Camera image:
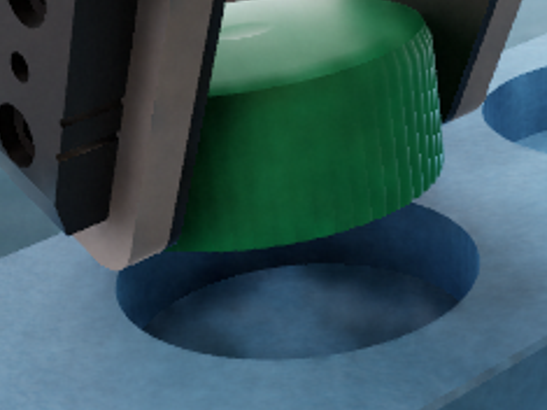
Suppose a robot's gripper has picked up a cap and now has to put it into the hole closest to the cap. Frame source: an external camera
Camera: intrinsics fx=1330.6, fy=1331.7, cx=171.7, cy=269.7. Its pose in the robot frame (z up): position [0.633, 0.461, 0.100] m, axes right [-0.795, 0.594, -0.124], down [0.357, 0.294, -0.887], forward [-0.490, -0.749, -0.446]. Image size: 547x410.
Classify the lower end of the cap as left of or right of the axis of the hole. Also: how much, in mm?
2.7 mm left

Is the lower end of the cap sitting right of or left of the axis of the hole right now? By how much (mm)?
2.7 mm left

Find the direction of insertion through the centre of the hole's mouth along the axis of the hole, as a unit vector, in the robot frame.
[0.00, 0.00, -1.00]

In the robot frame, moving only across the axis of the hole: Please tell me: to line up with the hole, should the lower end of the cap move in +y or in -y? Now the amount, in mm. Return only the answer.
4.3 mm +y

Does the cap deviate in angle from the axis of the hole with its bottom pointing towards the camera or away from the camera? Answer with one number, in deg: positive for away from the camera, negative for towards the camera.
-4

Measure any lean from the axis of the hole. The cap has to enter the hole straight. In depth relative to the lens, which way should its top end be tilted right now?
Toward the lens

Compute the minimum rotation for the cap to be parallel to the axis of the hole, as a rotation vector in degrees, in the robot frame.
[-4, 0, 0]

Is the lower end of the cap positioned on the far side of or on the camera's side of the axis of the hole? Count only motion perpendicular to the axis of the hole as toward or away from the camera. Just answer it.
Far side

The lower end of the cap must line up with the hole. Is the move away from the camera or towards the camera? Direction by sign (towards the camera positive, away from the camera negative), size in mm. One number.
3.3

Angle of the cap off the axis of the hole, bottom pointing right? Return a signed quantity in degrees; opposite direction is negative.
2

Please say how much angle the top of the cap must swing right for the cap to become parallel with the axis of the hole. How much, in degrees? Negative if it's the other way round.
2

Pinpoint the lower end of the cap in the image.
x=262, y=179

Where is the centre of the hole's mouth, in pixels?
x=294, y=265

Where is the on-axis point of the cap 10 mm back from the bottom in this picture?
x=250, y=98

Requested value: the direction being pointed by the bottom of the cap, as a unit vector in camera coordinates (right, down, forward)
[0.16, 0.91, 0.39]

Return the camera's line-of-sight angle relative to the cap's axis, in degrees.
70

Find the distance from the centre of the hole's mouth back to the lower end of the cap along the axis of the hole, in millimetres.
10.0

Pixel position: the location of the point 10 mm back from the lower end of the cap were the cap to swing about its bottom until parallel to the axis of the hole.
x=254, y=99

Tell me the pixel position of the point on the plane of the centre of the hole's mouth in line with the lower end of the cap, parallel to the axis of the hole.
x=270, y=255
